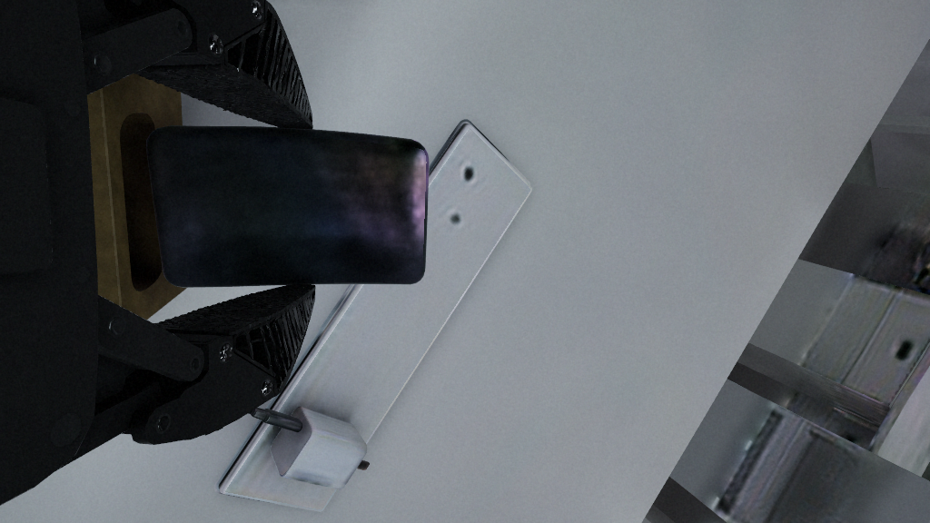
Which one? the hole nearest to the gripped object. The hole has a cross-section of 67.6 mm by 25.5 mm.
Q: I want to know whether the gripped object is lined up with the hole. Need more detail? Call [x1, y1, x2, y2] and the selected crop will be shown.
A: [0, 0, 510, 510]
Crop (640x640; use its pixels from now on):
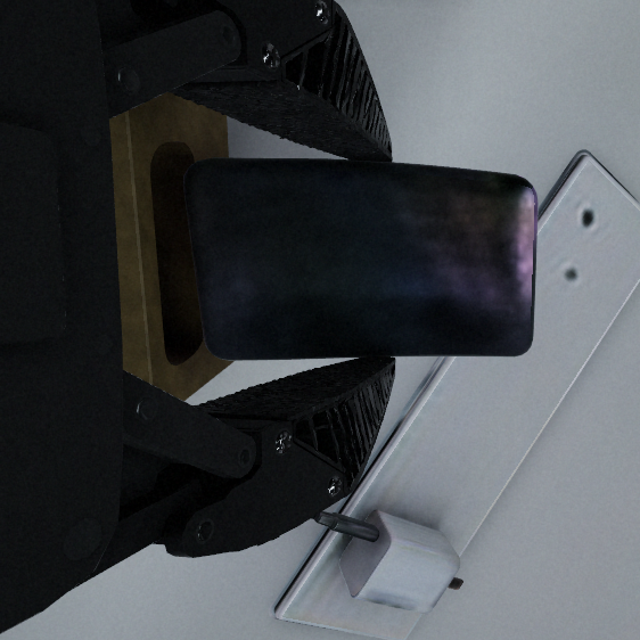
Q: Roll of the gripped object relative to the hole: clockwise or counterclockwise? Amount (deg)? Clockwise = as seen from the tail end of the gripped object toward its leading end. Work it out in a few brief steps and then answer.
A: Across its leading end, its midline runs from [185, 167] to [205, 342]
Matched to the hole, that would run from [185, 167] to [206, 341]
So it's rolled about 1° clockwise
=> clockwise, 1 deg
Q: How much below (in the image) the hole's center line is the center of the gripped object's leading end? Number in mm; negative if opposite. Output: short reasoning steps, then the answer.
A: Leading end at [196, 258], hole at [180, 255]
Gap along the axis ≈ 4.5 mm
Pushed straight in, it lands at [180, 256]
Its miss has a component of 1.1 px toward the bottom of the picture
Scale that way ≈ 3.28 px/mm
Offset = 1.1 / 3.28 = 0.3 mm
=> 0.3
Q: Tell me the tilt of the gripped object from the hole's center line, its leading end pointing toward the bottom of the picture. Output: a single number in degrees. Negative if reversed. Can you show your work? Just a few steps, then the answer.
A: Leading end at [196, 258]
50 mm back along its center line: [367, 262]
If it were straight, that would be at [365, 272]
The difference has a component of 10.6 px toward the top of the picture
At about 3.13 px/mm, that's 10.6 / 3.13 = 3.4 mm
Its tail end leans asin(3.4 / 50) = 4° that way, so its leading end points toward the bottom of the picture
=> 4
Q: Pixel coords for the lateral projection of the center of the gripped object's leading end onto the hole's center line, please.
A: [196, 257]
